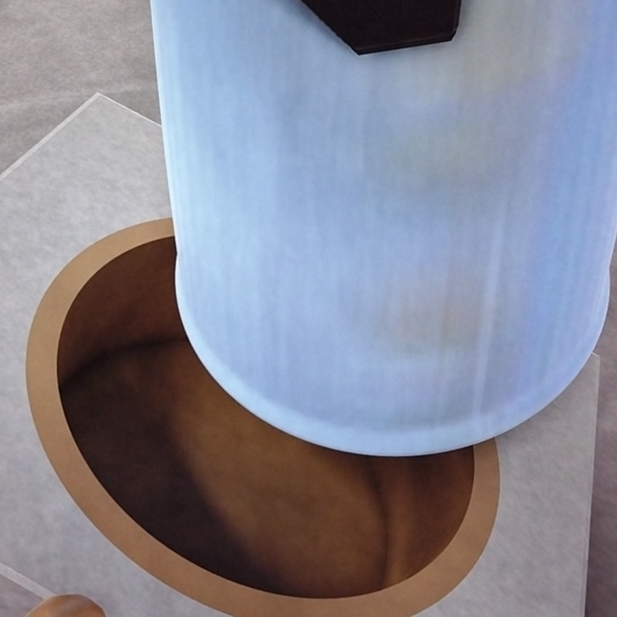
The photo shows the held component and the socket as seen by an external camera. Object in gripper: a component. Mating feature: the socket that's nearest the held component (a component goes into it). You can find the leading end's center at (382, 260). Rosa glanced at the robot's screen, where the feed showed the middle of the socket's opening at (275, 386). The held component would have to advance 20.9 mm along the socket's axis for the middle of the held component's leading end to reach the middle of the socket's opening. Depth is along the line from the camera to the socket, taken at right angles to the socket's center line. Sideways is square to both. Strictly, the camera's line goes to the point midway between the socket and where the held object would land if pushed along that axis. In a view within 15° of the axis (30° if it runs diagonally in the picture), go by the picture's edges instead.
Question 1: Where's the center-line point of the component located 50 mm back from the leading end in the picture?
(390, 71)

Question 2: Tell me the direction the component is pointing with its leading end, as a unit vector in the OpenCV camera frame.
[0.14, 0.55, 0.83]

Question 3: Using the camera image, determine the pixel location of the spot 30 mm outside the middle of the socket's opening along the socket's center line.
(336, 282)

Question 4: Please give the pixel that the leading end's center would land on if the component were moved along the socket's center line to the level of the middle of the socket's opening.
(340, 326)

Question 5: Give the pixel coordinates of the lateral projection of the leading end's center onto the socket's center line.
(316, 316)

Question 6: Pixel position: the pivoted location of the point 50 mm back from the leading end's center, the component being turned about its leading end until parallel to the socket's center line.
(519, 43)

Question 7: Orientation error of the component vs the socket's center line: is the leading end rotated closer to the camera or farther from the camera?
Farther

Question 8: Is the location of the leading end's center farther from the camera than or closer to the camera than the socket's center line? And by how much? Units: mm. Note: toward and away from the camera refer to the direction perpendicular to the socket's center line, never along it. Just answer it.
Farther, 25.4 mm

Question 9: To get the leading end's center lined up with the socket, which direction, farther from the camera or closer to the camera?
Closer

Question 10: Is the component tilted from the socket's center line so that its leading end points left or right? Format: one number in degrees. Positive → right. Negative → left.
16.9

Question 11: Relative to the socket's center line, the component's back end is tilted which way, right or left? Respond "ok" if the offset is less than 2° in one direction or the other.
Left

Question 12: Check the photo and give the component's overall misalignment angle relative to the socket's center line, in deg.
28.2°
